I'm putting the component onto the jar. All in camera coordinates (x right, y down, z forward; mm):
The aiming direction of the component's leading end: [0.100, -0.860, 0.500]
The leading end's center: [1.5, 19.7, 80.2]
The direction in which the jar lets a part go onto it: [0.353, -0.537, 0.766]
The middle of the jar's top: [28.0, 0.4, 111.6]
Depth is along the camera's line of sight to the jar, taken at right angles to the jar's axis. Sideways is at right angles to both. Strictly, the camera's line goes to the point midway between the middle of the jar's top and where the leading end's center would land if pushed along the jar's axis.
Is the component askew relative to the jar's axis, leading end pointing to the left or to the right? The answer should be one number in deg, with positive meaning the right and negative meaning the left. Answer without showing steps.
-17
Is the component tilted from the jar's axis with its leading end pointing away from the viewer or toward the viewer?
Toward
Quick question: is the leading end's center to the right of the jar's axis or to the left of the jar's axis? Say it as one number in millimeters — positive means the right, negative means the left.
-11.9
